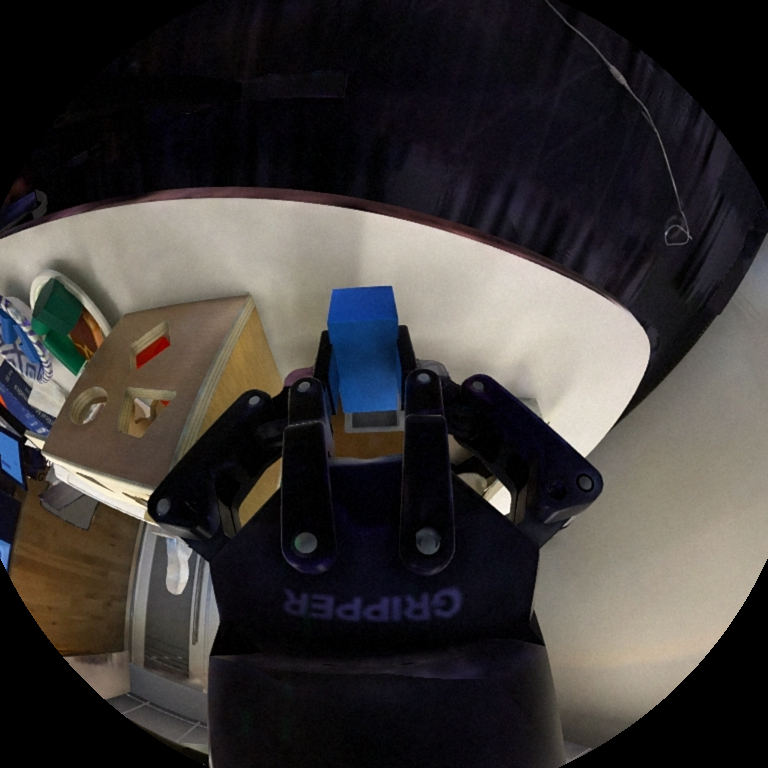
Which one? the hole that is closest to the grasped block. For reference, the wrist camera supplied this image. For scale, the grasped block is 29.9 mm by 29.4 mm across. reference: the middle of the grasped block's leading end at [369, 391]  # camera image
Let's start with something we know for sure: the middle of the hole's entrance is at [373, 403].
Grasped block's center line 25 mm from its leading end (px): [366, 359]
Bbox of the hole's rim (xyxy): [349, 381, 399, 428]
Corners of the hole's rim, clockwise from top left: [349, 382], [396, 381], [399, 426], [349, 428]
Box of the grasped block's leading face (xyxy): [343, 372, 397, 413]
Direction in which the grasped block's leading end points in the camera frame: [0.02, 0.69, 0.73]
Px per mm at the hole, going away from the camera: 1.4
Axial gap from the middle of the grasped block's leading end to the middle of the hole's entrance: 1.84 cm
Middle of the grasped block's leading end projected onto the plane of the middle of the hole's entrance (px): [370, 404]
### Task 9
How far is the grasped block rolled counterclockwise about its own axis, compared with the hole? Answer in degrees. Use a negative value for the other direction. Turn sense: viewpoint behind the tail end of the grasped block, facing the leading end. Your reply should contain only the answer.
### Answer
1
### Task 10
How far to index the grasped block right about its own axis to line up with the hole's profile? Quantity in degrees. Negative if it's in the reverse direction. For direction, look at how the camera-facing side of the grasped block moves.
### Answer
-1
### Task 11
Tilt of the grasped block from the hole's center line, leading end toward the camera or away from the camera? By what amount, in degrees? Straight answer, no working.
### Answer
16 deg toward
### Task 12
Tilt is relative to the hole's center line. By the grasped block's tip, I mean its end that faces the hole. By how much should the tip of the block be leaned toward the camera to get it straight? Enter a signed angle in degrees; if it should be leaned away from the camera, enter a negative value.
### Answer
-16°
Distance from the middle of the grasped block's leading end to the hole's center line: 0.23 cm
